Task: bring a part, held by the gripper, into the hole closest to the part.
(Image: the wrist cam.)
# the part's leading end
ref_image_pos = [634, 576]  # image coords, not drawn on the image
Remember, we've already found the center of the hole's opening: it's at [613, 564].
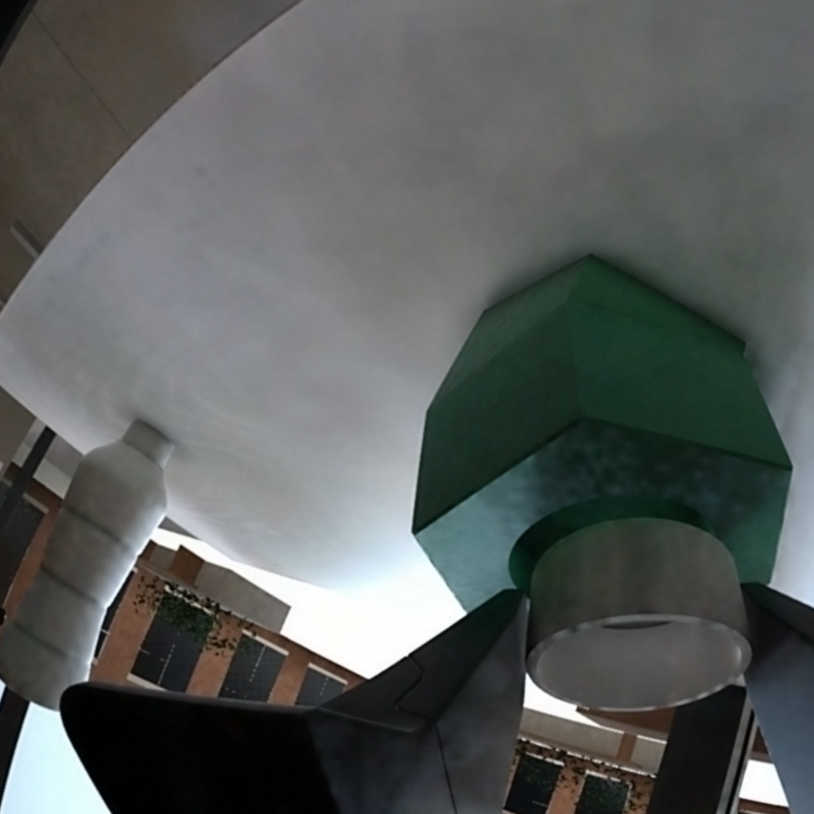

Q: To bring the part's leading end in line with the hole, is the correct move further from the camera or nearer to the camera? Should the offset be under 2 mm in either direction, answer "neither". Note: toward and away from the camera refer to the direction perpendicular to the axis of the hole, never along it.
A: neither

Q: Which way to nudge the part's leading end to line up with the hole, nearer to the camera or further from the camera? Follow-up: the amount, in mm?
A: 1 mm further

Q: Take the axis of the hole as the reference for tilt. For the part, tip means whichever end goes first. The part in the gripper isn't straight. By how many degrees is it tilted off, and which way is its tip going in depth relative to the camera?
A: 2°, tip away from the camera

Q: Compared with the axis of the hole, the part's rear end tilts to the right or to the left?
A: Left

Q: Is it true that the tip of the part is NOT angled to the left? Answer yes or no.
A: yes
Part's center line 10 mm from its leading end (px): [636, 623]
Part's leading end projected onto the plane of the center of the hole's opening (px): [631, 559]
